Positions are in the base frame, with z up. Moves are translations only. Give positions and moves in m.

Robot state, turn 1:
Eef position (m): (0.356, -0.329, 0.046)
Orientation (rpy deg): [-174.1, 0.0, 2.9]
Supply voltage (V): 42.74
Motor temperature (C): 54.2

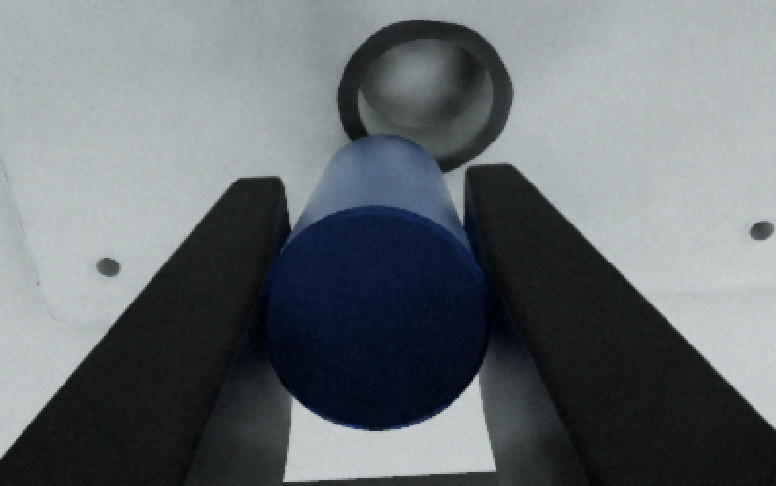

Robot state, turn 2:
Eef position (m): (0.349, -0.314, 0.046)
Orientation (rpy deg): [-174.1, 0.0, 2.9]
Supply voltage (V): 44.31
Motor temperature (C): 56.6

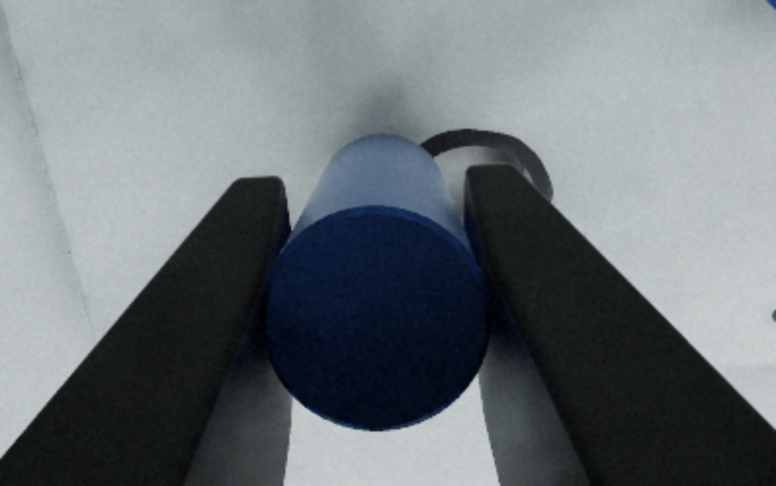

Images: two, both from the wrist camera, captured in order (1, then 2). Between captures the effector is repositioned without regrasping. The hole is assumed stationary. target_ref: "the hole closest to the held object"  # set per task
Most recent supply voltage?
44.31 V

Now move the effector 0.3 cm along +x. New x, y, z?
(0.352, -0.314, 0.046)

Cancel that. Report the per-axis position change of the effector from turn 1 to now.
(-0.007, 0.015, 0.000)

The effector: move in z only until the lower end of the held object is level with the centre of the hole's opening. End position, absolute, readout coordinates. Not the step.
(0.349, -0.314, 0.041)
